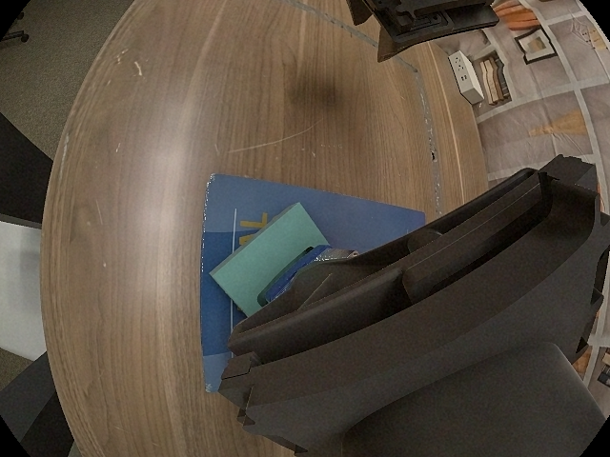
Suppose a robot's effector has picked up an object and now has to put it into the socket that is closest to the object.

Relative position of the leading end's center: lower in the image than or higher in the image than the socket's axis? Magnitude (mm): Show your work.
Leading end at [302, 281], socket at [296, 285]
Gap along the axis ≈ 8.9 mm
Pushed straight in, it lands at [296, 280]
Its miss has a component of 5.0 px up in the image
Scale that way ≈ 1.46 px/mm
Offset = 5.0 / 1.46 = 3.4 mm
Final answer: higher, 3.4 mm
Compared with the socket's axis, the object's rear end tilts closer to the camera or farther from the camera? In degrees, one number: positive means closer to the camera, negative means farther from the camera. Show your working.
If it were straight, the object would be seen about 29° from end-on
It's seen about 28° from end-on
Its rear end leans 29 - 28 = 1° closer to the camera, so its leading end points farther from the camera
Final answer: 1
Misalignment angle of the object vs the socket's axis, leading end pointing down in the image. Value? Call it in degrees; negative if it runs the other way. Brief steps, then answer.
Leading end at [302, 281]
10 mm back along its center line: [309, 284]
If it were straight, that would be at [310, 283]
The difference has a component of 1.1 px down in the image
At about 1.62 px/mm, that's 1.1 / 1.62 = 0.7 mm
Its rear end leans asin(0.7 / 10) = 4° that way, so its leading end points up in the image
Final answer: -4
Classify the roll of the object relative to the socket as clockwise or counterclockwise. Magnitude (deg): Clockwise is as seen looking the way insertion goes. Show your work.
Across its leading end, its midline runs from [273, 308] to [329, 256]
Matched to the socket, that would run from [273, 308] to [328, 255]
So it's rolled about 1° clockwise
Final answer: clockwise, 1°
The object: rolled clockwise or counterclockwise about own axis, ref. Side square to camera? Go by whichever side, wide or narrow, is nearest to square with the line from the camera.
clockwise
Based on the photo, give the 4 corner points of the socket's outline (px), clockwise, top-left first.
[252, 297], [310, 242], [334, 274], [282, 328]
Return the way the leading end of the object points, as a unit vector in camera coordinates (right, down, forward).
[-0.45, 0.02, 0.89]
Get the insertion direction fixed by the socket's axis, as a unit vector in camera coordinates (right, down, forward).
[-0.48, 0.09, 0.88]
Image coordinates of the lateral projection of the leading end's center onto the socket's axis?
[302, 287]
